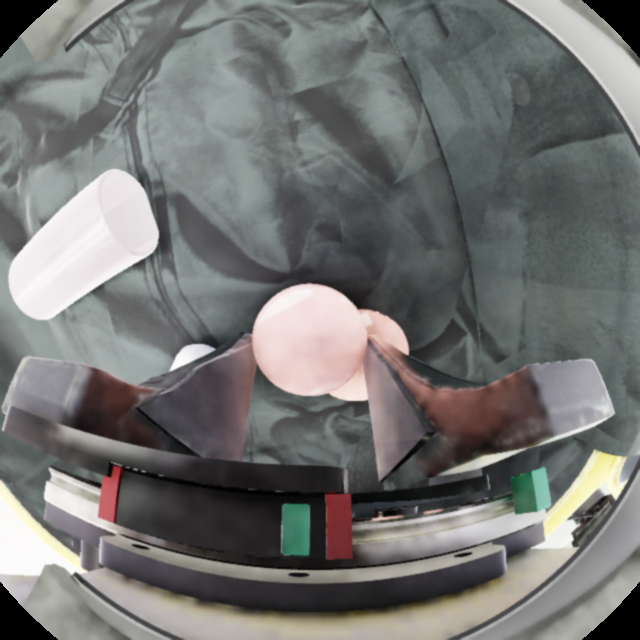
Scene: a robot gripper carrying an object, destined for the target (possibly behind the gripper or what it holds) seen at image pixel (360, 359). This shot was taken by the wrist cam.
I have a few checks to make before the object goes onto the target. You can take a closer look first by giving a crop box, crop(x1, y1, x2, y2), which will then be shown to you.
crop(130, 120, 480, 470)
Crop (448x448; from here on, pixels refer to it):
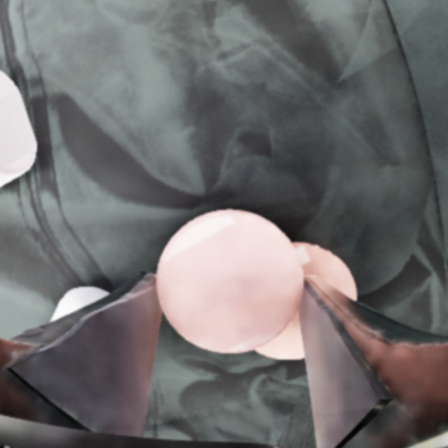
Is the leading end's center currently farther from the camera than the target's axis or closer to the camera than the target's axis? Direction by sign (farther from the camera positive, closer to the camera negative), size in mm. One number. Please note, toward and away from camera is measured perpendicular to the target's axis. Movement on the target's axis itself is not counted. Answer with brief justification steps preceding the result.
Leading end at (230, 281), target at (295, 306)
Gap along the axis ≈ 7.9 mm
Pushed straight on, it lands at (230, 274)
Its miss has a component of 45.3 px closer to the camera
Scale that way ≈ 2.14 px/mm
Offset = 45.3 / 2.14 = 21.2 mm
Answer: -21.2
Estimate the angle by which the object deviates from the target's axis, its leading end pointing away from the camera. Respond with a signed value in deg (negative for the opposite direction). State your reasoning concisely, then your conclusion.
If it were straight, the object would be seen about 22° from end-on
It's seen about 16° from end-on
Its back end leans 22 - 16 = 6° closer to the camera, so its leading end points farther from the camera
Answer: 6
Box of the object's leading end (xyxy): [159, 210, 300, 345]
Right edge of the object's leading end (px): (299, 266)
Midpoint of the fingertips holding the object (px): (230, 270)
